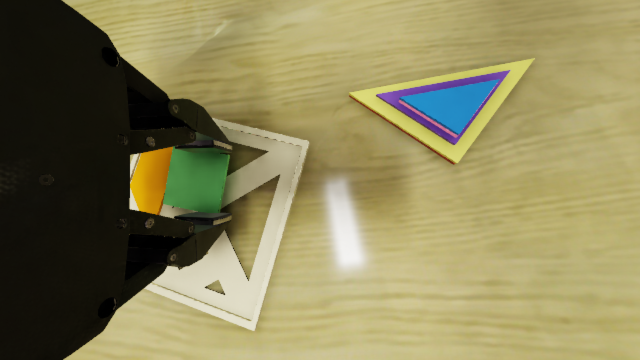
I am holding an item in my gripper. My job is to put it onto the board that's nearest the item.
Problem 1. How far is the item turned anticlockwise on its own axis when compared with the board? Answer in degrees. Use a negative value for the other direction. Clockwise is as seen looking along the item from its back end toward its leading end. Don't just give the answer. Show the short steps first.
Across its leading end, its midline runs from (191, 209) to (202, 150)
Matched to the board, that would run from (189, 208) to (204, 150)
So it's rolled about 5° anticlockwise
Answer: 5
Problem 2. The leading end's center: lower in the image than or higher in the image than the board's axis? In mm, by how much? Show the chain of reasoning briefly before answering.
Leading end at (197, 179), board at (199, 206)
Gap along the axis ≈ 5.5 mm
Pushed straight on, it lands at (202, 180)
Its miss has a component of 25.7 px toward the top of the picture
Scale that way ≈ 1.37 px/mm
Offset = 25.7 / 1.37 = 18.8 mm
Answer: higher, 18.8 mm
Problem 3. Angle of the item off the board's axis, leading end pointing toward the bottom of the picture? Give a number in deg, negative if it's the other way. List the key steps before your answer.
Leading end at (197, 179)
10 mm back along its center line: (187, 179)
If it were straight, that would be at (187, 178)
The difference has a component of 1.5 px toward the bottom of the picture
At about 1.5 px/mm, that's 1.5 / 1.5 = 1.0 mm
Its back end leans asin(1.0 / 10) = 6° that way, so its leading end points toward the top of the picture
Answer: -6
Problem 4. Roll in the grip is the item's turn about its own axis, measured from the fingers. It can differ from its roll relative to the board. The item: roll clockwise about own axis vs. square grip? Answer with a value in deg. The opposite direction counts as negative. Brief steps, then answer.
Across its leading end, its midline runs from (191, 209) to (202, 150)
Square in the fingers, that would run from (196, 209) to (197, 150)
So it's rolled about 10° clockwise
Answer: 10
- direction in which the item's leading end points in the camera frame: [0.12, 0.02, 0.99]
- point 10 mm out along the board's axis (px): (190, 206)
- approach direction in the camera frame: [0.12, 0.12, 0.99]
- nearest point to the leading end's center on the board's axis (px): (194, 206)
